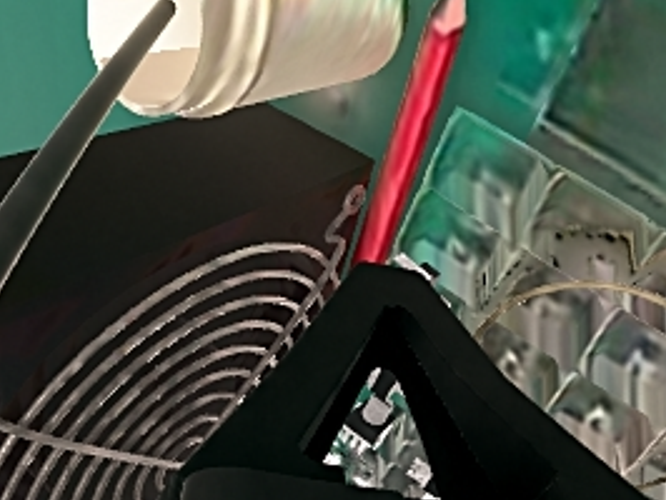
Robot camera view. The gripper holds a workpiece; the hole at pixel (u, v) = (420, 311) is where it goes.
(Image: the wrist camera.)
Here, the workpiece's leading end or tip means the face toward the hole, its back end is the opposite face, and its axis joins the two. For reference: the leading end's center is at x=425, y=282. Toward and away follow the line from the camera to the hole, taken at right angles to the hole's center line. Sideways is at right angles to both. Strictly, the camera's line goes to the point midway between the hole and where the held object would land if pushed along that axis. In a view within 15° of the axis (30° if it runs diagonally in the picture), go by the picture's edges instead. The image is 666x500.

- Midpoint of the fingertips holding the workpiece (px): x=388, y=288

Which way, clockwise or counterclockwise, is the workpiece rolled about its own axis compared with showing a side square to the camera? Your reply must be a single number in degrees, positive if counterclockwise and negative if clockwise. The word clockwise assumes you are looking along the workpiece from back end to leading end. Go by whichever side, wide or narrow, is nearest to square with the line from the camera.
+23
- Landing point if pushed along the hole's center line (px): x=433, y=276

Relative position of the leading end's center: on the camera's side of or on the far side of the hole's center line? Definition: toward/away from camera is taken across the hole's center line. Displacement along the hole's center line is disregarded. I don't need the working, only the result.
Camera's side
